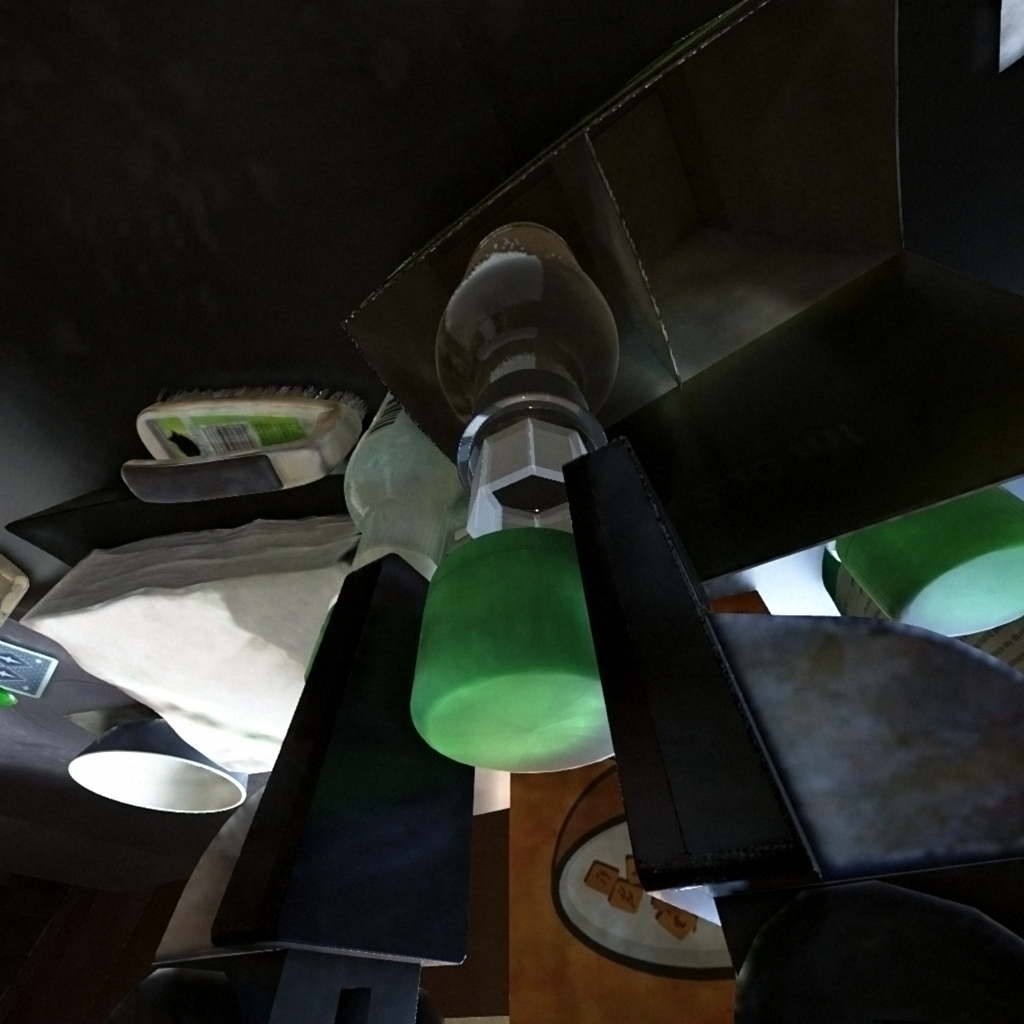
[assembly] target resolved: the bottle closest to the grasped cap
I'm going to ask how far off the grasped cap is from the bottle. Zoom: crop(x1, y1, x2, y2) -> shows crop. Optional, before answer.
crop(310, 420, 750, 860)
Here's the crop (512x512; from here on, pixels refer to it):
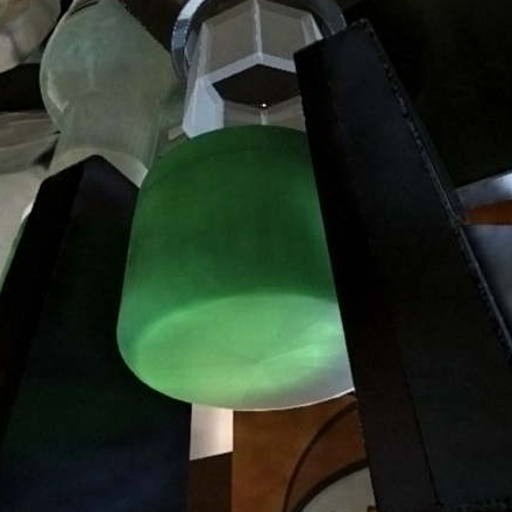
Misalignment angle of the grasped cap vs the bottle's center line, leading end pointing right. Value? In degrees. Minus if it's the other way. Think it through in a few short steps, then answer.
Leading end at (252, 208)
10 mm back along its center line: (256, 288)
If it were straight, that would be at (254, 287)
The difference has a component of 1.3 px right
At about 10.18 px/mm, that's 1.3 / 10.18 = 0.1 mm
Its rear end leans asin(0.1 / 10) = 1° that way, so its leading end points left
Answer: -1
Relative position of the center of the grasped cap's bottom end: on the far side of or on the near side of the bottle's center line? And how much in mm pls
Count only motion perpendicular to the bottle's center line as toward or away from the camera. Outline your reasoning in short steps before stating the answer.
Leading end at (252, 208), bottle at (263, 122)
Gap along the axis ≈ 10.6 mm
Pushed straight on, it lands at (249, 144)
Its miss has a component of 21.3 px to the far side
Scale that way ≈ 5.84 px/mm
Offset = 21.3 / 5.84 = 3.6 mm
Answer: far side, 3.6 mm
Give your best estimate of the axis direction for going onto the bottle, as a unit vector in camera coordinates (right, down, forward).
[0.00, -0.63, 0.78]
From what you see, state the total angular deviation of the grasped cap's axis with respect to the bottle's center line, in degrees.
1 deg
